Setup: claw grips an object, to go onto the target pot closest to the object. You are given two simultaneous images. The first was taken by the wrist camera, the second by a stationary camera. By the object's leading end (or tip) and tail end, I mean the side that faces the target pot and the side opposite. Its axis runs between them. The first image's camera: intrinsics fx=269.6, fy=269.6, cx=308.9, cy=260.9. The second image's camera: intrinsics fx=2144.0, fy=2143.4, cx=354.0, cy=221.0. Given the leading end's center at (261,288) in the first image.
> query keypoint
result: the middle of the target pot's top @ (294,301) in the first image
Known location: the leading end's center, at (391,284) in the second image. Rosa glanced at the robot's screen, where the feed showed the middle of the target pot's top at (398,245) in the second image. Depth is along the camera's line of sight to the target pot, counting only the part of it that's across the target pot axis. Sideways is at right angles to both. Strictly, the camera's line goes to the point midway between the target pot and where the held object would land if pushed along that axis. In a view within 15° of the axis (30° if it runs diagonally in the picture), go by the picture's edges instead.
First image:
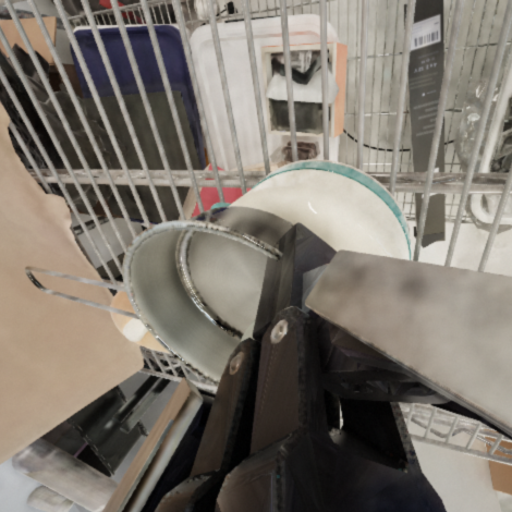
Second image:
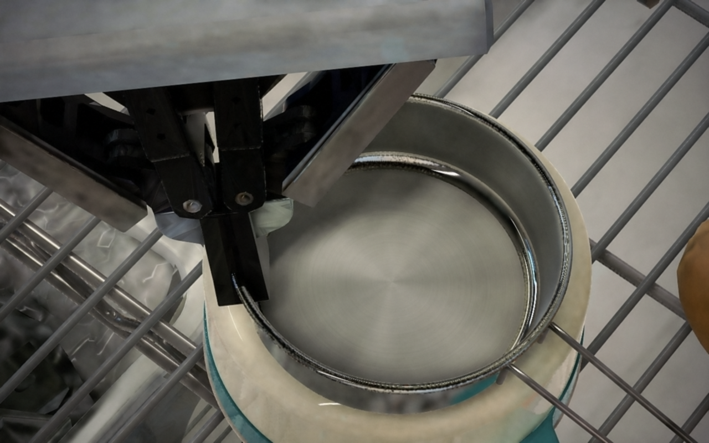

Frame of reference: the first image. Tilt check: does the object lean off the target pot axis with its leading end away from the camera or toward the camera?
toward
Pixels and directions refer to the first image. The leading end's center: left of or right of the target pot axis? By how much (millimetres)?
left, 18.3 mm
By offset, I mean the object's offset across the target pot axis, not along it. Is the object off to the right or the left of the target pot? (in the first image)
It's off to the left.
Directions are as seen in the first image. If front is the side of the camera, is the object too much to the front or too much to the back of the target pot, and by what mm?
Too much to the front, 10.2 mm.
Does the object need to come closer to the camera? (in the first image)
No.
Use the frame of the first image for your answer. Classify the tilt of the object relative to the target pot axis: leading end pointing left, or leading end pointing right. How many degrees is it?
right, 0.2°
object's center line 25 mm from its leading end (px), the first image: (235,326)
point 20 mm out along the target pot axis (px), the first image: (282,327)
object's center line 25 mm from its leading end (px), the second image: (398,241)
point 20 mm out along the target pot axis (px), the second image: (400,213)
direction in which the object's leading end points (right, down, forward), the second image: [-0.07, 0.51, 0.86]
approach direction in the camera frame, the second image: [-0.01, 0.49, 0.87]
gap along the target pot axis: 14.0 mm
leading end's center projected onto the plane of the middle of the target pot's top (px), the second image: (390,305)
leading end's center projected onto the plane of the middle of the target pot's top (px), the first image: (272,272)
